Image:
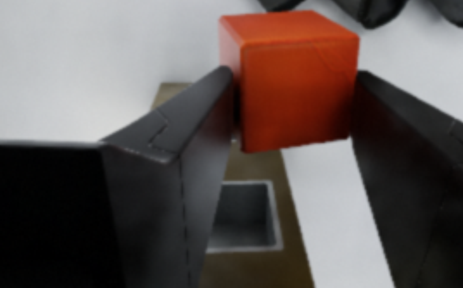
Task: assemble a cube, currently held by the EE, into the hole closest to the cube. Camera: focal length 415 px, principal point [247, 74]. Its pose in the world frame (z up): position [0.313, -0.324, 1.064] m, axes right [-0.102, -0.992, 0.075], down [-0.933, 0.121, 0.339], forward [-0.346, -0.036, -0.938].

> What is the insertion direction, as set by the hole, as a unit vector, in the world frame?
[-0.99, 0.11, 0.00]
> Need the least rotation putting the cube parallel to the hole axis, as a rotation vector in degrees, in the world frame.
[0, 2, 0]
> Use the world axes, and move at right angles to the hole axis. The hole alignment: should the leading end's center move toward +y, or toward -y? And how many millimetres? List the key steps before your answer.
Move to the right ≈ -17.4 mm, along [-0.11, -0.99, 0.08]
Move away from the viewer ≈ 1.4 mm, along [-0.01, -0.08, -1.00]
y: -17.4 × -0.99 + 1.4 × -0.08 = 17.1 mm
Answer: +y, 17.1 mm
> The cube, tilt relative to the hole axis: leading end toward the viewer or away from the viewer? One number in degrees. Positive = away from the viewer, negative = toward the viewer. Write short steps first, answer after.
If it were straight, the cube would be seen about 64° from end-on
It's seen about 62° from end-on
Its tail end leans 64 - 62 = 2° toward the viewer, so its leading end points away from the viewer
Answer: 2
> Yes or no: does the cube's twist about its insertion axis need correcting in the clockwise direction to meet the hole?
Yes
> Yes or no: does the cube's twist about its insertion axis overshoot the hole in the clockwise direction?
No
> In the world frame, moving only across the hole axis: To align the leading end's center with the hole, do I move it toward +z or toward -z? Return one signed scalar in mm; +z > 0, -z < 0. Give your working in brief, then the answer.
Move to the right ≈ -17.4 mm, along [-0.11, -0.99, 0.08]
Move away from the viewer ≈ 1.4 mm, along [-0.01, -0.08, -1.00]
z: -17.4 × 0.08 + 1.4 × -1.0 = -2.8 mm
Answer: -2.8
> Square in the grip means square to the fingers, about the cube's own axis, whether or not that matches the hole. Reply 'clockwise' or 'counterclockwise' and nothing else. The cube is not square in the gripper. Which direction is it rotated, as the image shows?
counterclockwise
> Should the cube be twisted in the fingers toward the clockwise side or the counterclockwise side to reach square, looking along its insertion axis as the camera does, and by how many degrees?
the clockwise side, 17 degrees
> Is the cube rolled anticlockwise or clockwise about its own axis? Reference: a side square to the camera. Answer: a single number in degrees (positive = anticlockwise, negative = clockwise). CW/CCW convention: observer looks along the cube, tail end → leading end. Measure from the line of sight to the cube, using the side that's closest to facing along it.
19
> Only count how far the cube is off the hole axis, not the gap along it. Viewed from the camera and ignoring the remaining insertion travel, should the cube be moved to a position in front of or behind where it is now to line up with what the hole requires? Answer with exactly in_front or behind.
behind
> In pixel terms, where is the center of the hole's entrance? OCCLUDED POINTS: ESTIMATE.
[221, 212]
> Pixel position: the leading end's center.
[280, 122]
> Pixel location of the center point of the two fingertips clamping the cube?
[285, 86]
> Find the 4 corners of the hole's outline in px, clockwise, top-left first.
[176, 185], [266, 183], [276, 245], [164, 249]
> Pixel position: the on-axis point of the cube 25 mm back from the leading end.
[283, 38]
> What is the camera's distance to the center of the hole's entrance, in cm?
13.8 cm
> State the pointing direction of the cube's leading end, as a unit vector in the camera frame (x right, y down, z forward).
[0.00, 0.93, 0.37]
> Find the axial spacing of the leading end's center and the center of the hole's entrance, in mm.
32.3 mm
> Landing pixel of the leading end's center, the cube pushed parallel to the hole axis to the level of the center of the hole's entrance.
[277, 216]
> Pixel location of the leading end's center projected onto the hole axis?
[219, 120]
